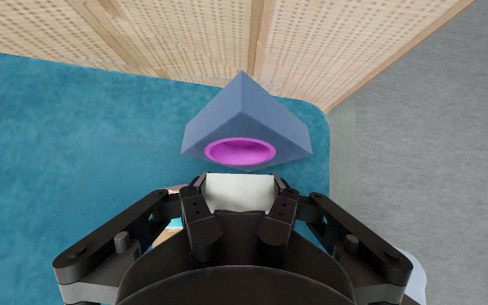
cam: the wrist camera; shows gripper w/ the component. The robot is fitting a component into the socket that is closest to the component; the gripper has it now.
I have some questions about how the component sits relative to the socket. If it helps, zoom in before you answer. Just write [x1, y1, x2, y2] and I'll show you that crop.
[170, 110, 290, 230]
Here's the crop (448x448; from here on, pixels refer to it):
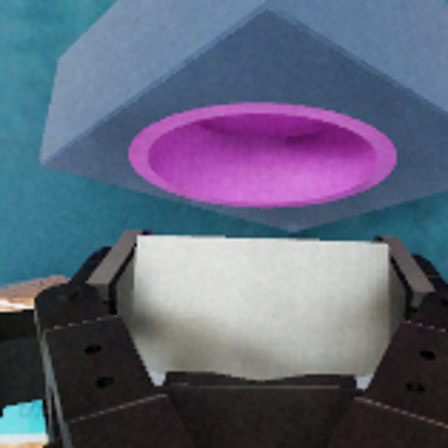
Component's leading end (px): (263, 240)
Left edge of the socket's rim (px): (149, 165)
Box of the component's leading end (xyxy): [137, 236, 388, 244]
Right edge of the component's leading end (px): (385, 244)
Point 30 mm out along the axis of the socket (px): (261, 270)
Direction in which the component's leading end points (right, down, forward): [0.03, -0.99, 0.16]
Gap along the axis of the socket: 22.9 mm
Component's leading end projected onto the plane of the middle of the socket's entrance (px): (264, 161)
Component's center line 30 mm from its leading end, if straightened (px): (262, 360)
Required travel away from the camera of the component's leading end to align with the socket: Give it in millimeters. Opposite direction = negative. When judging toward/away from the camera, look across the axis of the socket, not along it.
4.1
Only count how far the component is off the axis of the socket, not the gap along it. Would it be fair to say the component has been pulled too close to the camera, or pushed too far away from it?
pulled
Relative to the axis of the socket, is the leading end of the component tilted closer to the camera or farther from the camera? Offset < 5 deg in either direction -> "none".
Closer
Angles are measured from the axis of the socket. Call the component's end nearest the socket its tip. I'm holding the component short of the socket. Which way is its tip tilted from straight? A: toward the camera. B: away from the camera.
A
